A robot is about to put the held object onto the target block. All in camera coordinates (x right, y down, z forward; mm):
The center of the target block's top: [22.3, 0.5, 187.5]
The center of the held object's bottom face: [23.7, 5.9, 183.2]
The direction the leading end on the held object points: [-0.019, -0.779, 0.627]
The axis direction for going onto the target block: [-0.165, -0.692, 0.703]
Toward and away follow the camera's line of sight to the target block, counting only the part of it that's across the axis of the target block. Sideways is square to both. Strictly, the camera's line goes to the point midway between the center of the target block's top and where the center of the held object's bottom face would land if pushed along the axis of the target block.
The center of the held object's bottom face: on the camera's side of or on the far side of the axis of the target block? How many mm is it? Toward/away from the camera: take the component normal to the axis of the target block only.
0.8 mm to the far side
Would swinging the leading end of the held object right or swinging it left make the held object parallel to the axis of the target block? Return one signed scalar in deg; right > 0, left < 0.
-10
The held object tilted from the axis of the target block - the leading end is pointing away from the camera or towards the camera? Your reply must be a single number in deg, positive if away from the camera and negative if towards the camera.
-4
